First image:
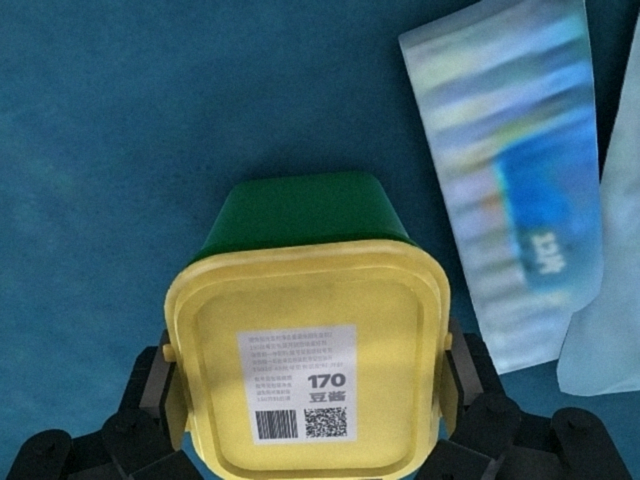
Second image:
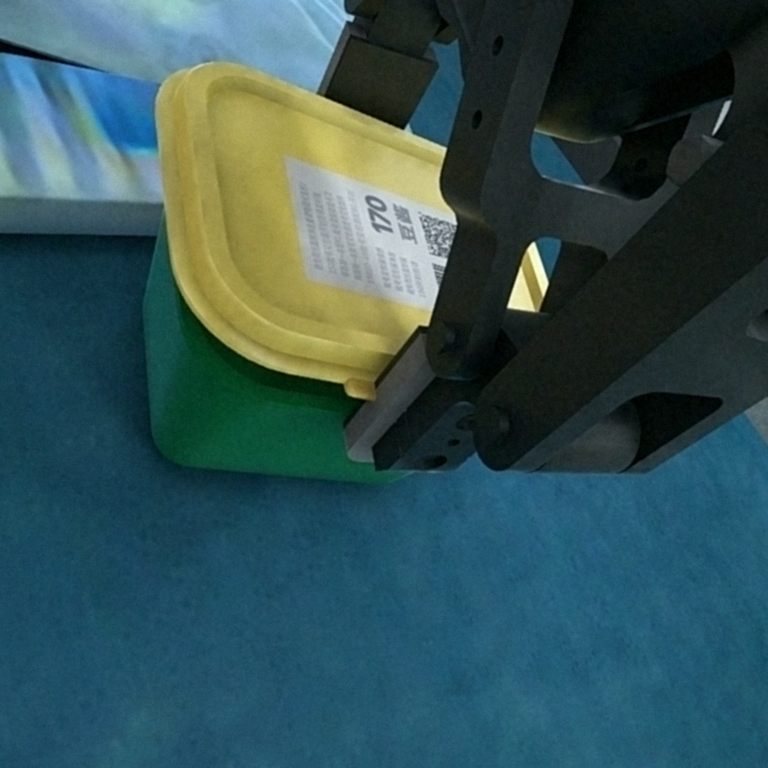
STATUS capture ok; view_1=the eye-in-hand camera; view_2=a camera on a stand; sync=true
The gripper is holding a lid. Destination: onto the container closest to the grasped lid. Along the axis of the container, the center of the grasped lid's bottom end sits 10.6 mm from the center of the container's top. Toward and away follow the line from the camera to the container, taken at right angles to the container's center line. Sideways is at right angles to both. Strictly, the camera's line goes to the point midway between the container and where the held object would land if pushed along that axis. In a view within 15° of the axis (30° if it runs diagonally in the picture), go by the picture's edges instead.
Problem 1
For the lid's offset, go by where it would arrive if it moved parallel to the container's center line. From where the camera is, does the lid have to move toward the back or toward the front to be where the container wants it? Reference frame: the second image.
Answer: back
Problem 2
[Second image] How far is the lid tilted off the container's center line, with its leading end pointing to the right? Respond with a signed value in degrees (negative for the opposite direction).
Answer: -1
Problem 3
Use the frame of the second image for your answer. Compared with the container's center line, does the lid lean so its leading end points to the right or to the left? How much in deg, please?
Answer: 1 deg left
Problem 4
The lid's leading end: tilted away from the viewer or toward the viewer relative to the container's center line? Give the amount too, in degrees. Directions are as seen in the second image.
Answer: 1 deg toward
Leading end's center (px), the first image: [310, 375]
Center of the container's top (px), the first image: [308, 360]
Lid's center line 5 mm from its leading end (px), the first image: [310, 388]
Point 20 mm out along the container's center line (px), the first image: [309, 411]
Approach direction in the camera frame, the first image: [-0.02, -0.58, 0.81]
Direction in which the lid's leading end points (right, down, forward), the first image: [-0.03, -0.59, 0.80]
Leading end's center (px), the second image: [380, 246]
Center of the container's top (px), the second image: [373, 281]
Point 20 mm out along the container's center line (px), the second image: [422, 225]
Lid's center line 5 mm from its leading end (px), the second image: [393, 231]
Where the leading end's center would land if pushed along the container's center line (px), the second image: [355, 275]
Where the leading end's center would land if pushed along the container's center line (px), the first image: [309, 349]
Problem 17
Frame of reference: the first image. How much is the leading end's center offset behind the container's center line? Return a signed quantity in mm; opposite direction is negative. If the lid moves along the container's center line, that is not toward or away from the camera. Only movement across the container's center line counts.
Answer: -5
